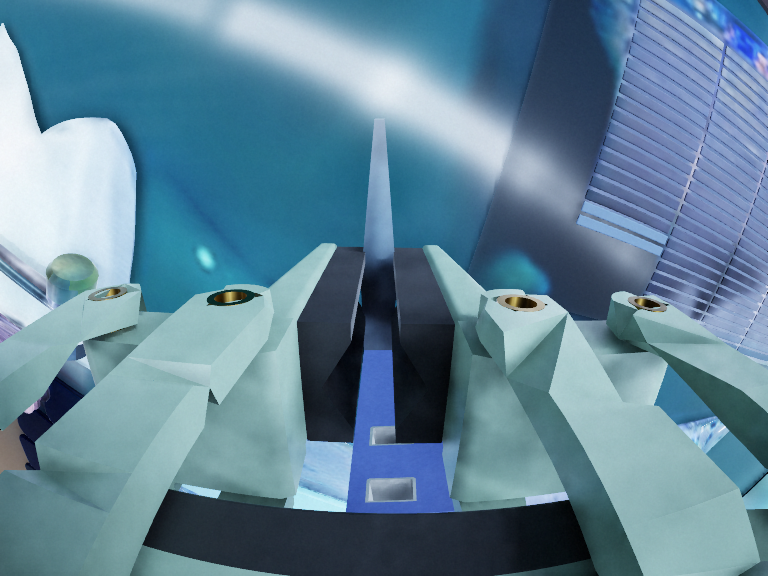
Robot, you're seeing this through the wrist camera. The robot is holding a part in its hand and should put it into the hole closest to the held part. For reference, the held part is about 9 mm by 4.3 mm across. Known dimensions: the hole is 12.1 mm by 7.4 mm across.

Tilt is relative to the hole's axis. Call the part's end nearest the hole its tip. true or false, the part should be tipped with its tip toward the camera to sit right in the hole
true
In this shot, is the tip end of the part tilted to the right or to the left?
It's tilted to the left.
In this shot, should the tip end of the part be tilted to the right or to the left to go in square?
It should be tilted to the right.
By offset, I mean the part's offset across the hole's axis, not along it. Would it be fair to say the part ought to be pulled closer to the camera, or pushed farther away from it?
pulled
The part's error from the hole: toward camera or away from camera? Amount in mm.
Away from camera, 7.0 mm.
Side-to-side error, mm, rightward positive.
-1.2 mm
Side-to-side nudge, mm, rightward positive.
1.2 mm
